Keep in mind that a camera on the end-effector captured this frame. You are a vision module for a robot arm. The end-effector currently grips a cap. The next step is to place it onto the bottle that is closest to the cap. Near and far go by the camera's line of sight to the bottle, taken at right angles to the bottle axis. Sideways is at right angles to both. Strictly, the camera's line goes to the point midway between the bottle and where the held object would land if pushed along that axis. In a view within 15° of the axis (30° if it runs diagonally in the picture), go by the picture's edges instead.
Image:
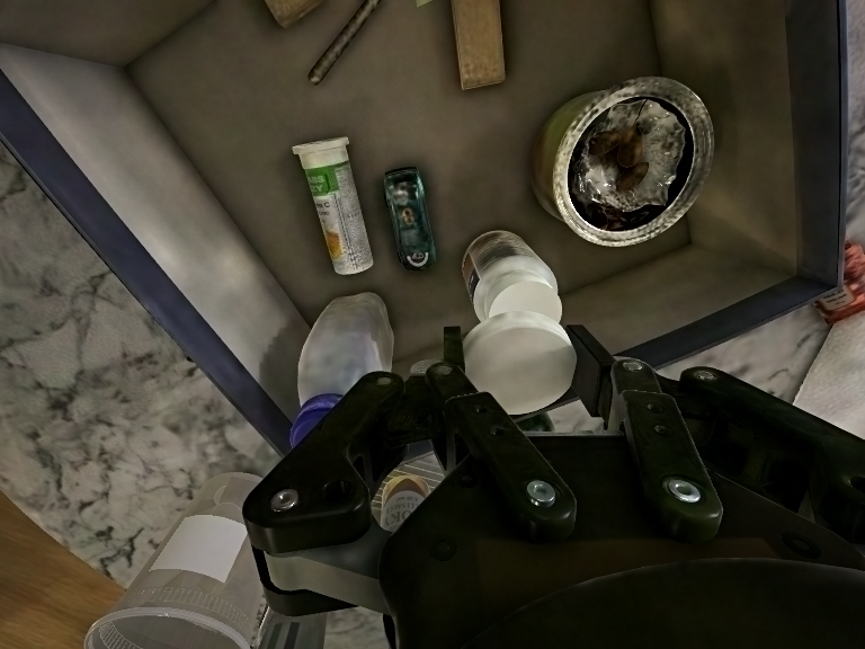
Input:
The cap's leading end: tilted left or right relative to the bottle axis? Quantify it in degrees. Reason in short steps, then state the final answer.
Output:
Leading end at (513, 357)
10 mm back along its center line: (517, 373)
If it were straight, that would be at (518, 371)
The difference has a component of 2.0 px left
At about 2.55 px/mm, that's 2.0 / 2.55 = 0.8 mm
Its rear end leans asin(0.8 / 10) = 5° that way, so its leading end points right
Answer: 5 degrees right
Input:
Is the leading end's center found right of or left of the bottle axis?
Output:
Left
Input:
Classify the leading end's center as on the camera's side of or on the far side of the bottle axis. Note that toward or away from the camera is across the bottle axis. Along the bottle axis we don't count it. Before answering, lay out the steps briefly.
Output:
Leading end at (513, 357), bottle at (525, 315)
Gap along the axis ≈ 56.6 mm
Pushed straight on, it lands at (491, 303)
Its miss has a component of 25.5 px towards the camera
Scale that way ≈ 1.61 px/mm
Offset = 25.5 / 1.61 = 15.8 mm
Answer: Camera's side
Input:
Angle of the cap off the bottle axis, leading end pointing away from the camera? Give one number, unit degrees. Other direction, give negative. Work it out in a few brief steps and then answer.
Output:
If it were straight, the cap would be seen about 34° from end-on
It's seen about 40° from end-on
Its rear end leans 40 - 34 = 6° away from the camera, so its leading end points towards the camera
Answer: -6
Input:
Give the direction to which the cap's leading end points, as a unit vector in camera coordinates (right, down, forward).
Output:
[0.00, -0.56, 0.83]
